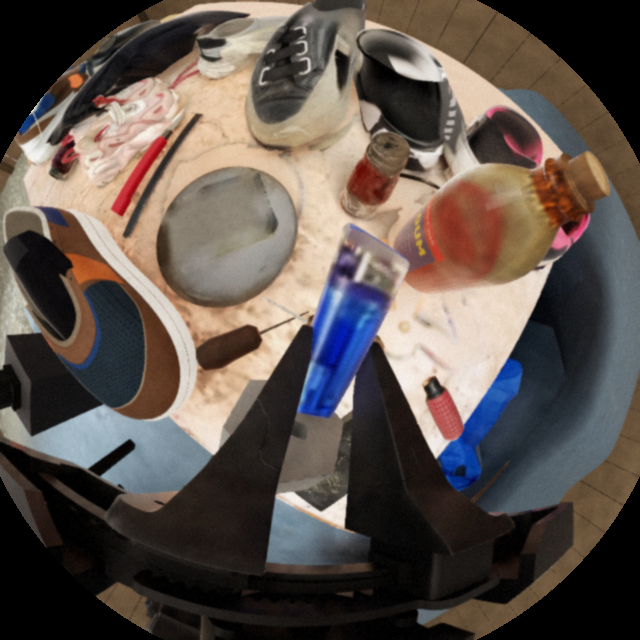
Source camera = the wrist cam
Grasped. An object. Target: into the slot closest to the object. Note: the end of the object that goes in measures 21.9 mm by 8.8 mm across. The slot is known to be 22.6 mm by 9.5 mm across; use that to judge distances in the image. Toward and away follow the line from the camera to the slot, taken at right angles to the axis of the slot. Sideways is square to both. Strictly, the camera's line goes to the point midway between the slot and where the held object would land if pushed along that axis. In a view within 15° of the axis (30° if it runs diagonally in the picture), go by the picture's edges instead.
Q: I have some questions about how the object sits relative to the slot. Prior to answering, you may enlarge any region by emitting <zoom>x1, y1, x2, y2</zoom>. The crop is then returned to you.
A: <zoom>210, 220, 460, 470</zoom>
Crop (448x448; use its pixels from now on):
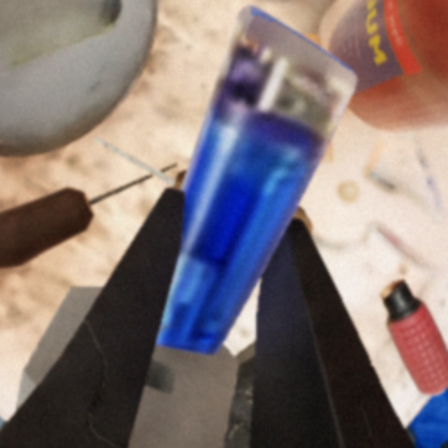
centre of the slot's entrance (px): x=141, y=368
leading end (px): x=176, y=339
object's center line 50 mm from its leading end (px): x=244, y=183
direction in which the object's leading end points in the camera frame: [-0.29, 0.82, 0.49]
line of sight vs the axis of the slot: 31°
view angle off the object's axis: 40°
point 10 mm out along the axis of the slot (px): x=151, y=354
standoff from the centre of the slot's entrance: 23 mm
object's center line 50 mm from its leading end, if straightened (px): x=270, y=206
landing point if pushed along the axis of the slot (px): x=149, y=375
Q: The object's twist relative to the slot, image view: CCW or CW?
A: CCW
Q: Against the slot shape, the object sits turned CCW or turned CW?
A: CCW
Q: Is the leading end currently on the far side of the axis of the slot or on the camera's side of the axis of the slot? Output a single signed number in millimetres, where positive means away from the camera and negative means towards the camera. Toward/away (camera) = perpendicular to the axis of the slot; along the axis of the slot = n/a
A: 0
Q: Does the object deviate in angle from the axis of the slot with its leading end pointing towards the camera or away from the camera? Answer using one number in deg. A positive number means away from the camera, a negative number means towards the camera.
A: -3
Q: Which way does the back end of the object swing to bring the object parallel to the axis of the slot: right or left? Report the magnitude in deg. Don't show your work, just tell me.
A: right, 8°
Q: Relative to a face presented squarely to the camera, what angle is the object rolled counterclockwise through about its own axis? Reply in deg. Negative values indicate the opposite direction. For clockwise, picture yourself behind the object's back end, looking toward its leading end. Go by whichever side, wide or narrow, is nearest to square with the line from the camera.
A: +16
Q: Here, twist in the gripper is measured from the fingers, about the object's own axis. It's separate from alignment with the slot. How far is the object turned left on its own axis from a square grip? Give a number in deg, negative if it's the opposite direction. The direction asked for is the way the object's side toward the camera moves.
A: +1
